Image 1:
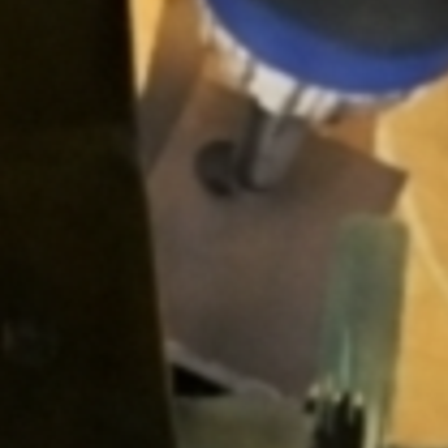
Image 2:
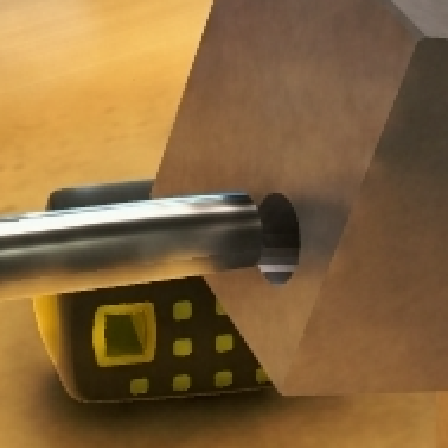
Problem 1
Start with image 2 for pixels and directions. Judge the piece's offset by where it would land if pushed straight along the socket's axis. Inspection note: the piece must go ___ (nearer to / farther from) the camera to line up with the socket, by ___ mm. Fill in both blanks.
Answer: Nearer to, 5 mm

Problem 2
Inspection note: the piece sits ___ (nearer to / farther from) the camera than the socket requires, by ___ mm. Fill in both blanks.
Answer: Farther from, 5 mm

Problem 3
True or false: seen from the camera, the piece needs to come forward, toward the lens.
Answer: True

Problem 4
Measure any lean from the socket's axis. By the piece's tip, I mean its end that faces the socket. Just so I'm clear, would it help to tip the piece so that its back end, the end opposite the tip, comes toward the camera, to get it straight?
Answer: Yes

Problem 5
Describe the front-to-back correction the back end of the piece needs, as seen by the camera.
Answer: Leaning toward the camera

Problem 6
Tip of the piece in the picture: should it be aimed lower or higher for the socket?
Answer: lower

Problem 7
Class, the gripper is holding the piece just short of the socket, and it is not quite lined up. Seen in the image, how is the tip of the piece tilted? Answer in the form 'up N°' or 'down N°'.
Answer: up 6.2°

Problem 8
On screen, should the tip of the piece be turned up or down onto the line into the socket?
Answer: down

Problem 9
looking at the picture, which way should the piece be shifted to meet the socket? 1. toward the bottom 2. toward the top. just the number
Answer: 1

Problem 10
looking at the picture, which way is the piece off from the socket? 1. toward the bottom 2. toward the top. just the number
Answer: 2

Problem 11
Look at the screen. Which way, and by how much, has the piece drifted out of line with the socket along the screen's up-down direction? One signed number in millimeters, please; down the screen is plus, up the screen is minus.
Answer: -1 mm
